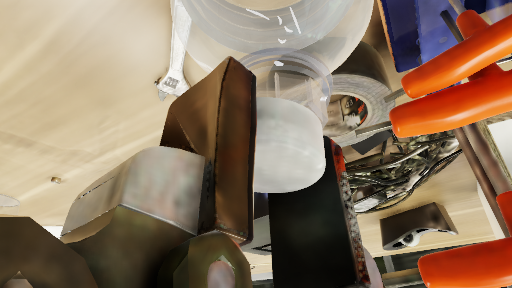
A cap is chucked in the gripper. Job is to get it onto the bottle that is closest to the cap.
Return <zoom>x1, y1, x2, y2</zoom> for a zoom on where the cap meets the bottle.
<zoom>140, 40, 360, 260</zoom>
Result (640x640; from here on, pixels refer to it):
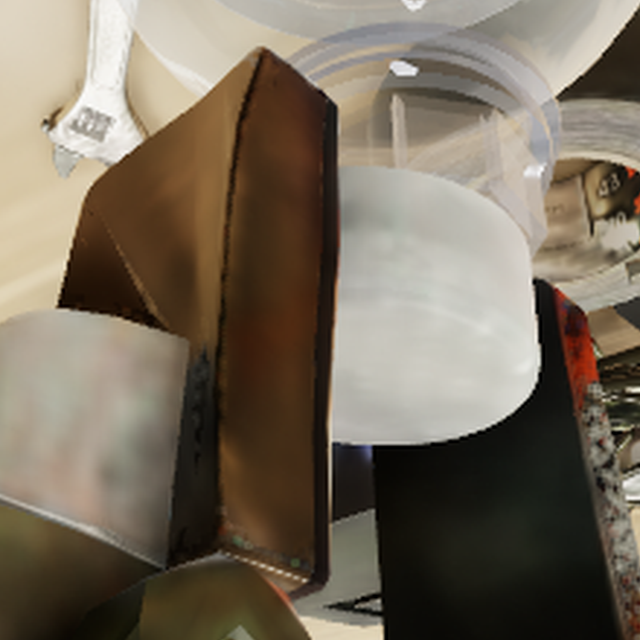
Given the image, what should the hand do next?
Swing the cap's rear end 5° to the right, pivoting on its leading end. Shift the cap 4.1 mm to the right. Then guide it straight on.
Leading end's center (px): [369, 266]
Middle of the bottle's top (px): [417, 250]
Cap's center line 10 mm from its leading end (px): [361, 371]
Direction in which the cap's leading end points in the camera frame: [0.08, -0.85, 0.52]
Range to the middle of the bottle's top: 8.1 cm
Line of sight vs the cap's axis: 56°
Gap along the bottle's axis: 1.8 mm
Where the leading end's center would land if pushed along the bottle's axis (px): [368, 249]
